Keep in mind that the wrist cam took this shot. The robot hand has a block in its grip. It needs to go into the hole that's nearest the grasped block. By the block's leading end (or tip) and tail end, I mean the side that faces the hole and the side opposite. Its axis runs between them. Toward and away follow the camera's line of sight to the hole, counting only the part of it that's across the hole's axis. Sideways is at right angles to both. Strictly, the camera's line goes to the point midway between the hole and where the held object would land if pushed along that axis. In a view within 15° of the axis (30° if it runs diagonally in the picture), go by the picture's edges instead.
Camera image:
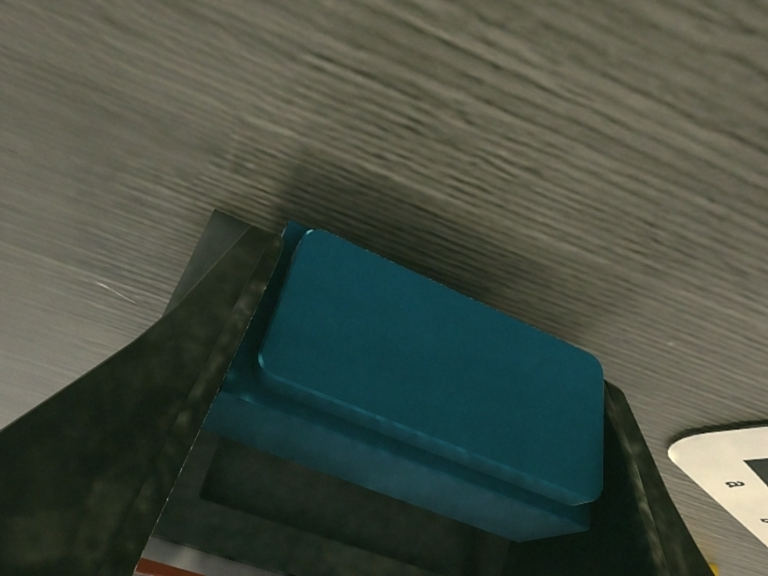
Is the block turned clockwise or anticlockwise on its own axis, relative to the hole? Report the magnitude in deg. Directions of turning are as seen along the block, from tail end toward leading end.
clockwise, 1°
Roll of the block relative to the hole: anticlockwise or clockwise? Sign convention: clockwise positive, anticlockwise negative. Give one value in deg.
1
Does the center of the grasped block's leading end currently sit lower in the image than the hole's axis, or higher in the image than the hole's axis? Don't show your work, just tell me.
higher
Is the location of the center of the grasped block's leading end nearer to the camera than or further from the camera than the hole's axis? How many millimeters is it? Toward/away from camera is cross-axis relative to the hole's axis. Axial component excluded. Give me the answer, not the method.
0 mm
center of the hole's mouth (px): (380, 464)
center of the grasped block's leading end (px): (391, 407)
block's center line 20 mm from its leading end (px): (443, 371)
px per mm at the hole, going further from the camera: 4.3
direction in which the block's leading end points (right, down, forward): [-0.41, 0.45, 0.79]
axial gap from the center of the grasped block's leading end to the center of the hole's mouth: 16 mm
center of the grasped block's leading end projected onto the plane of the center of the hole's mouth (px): (359, 429)
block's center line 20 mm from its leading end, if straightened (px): (444, 371)
